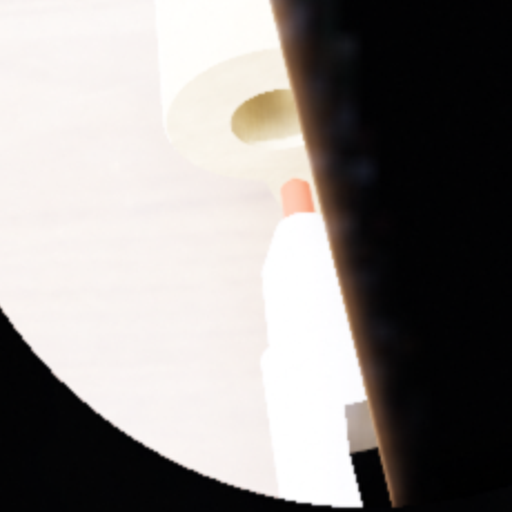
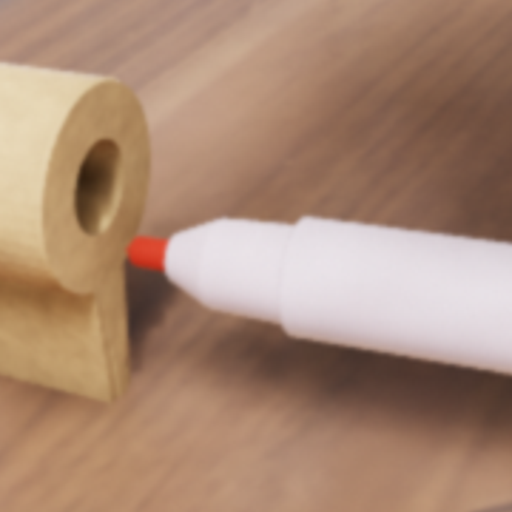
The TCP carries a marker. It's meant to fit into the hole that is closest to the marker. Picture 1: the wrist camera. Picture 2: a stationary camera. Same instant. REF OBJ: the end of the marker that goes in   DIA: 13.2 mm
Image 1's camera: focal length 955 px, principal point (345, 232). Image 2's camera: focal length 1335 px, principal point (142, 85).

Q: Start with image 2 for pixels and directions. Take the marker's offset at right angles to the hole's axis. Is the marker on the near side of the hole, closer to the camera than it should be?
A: No
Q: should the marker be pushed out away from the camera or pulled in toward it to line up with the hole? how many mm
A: pulled in toward the camera, 5.1 mm
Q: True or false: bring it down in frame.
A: False
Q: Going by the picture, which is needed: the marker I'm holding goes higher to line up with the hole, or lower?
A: higher
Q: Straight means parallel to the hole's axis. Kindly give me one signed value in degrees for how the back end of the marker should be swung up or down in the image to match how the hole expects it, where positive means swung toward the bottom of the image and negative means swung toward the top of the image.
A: +2°
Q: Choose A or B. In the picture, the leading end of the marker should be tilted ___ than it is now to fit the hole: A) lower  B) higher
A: B
